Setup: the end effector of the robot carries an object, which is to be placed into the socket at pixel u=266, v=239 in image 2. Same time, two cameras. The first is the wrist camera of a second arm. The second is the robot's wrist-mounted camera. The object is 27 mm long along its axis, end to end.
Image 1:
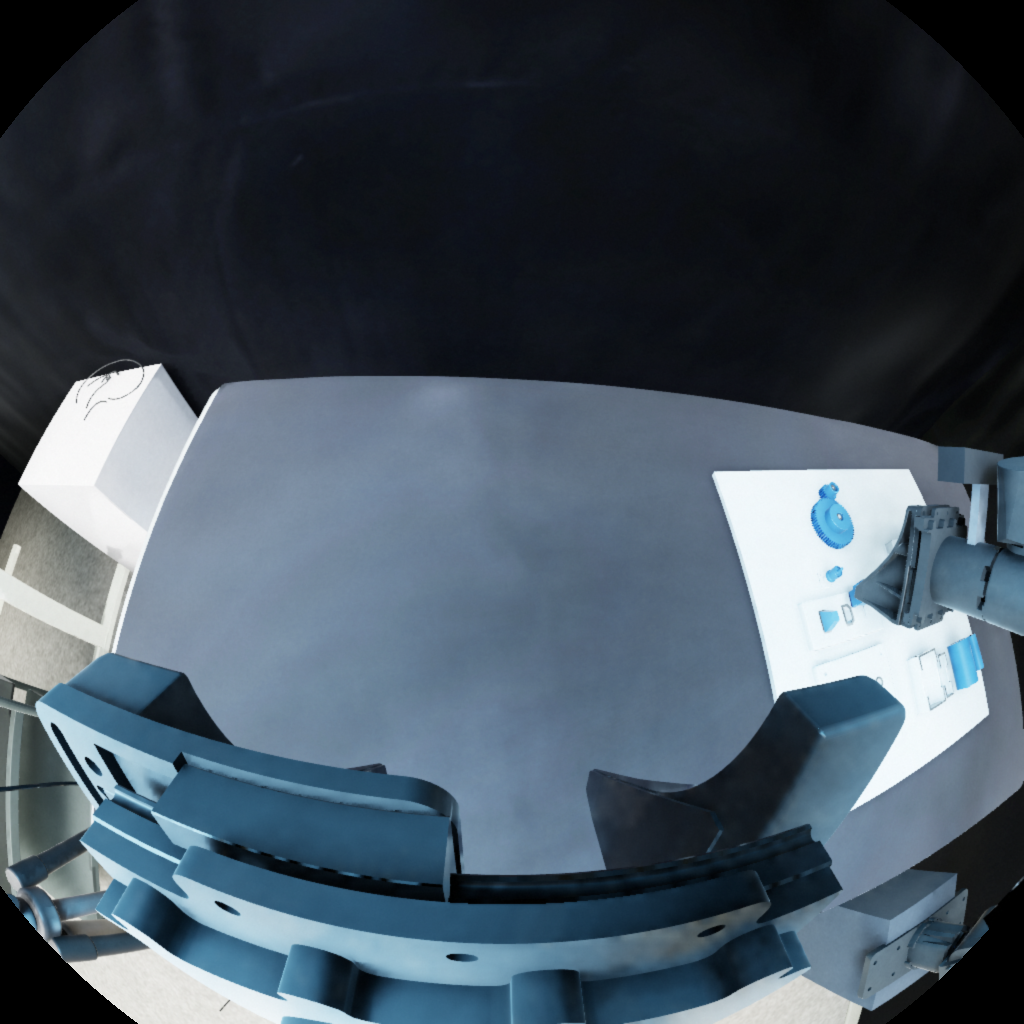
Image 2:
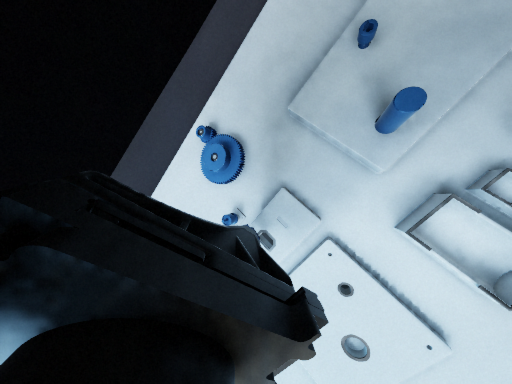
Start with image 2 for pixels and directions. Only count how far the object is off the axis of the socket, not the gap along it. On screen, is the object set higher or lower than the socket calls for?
higher
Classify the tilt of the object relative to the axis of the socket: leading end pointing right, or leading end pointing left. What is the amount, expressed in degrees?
right, 1.4°
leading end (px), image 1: (852, 600)
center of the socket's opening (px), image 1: (848, 614)
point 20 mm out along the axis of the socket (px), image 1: (860, 608)
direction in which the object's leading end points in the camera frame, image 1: [-0.06, 0.54, 0.84]
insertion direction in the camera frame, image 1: [-0.04, 0.49, 0.87]
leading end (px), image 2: (253, 234)
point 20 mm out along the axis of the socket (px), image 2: (259, 244)
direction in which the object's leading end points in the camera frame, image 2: [0.42, 0.07, 0.91]
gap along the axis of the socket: 12 mm
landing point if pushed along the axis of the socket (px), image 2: (258, 231)
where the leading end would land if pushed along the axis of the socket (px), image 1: (844, 604)
